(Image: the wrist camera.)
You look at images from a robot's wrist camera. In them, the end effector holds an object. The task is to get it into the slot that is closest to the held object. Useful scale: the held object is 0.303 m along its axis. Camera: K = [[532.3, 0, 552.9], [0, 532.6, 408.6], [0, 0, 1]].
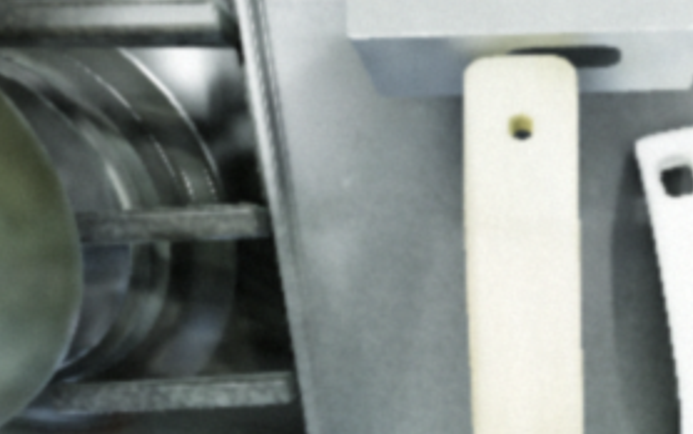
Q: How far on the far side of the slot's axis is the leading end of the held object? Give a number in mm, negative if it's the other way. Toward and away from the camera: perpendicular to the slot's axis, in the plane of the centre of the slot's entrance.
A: -1

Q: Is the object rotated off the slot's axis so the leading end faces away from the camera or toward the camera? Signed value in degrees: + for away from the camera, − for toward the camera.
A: 5

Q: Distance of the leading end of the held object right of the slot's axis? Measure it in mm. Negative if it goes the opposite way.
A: -10

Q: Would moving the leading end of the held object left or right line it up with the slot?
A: right
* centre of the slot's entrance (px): [563, 57]
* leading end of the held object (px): [519, 64]
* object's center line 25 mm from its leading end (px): [523, 164]
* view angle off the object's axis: 50°
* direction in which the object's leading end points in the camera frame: [-0.04, -0.99, 0.12]
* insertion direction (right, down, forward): [-0.04, -1.00, 0.03]
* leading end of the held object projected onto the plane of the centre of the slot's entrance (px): [519, 56]
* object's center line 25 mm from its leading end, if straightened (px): [523, 169]
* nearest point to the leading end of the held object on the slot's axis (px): [563, 65]
